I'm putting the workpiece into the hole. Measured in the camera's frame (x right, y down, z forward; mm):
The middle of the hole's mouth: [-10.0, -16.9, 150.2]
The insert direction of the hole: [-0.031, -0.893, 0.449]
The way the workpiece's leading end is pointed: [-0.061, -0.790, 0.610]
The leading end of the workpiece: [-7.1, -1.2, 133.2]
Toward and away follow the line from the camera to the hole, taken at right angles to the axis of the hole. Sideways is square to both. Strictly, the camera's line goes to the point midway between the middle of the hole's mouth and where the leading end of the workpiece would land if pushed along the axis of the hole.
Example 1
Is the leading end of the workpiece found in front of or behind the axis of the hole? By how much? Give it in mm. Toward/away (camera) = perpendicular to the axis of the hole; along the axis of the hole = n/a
In front, 8.1 mm

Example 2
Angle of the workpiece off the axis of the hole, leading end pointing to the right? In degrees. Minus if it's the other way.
-1

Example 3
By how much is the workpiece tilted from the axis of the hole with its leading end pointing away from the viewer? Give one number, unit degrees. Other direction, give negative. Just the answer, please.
11

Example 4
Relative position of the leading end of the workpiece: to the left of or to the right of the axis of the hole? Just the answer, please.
Right
